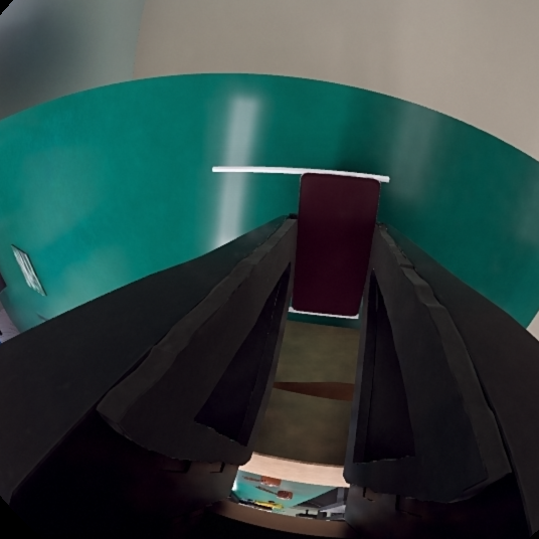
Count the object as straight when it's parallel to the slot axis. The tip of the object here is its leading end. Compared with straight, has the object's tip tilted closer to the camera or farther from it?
Closer to the camera.
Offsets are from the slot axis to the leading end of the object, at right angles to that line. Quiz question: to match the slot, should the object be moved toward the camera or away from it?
Toward it
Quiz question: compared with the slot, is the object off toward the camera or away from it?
Away from it
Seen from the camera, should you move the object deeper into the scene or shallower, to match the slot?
Shallower
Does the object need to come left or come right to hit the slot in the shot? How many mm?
Right, 18 mm
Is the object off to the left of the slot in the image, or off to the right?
It's off to the left.
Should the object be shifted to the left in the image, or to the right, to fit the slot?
It should be shifted to the right.
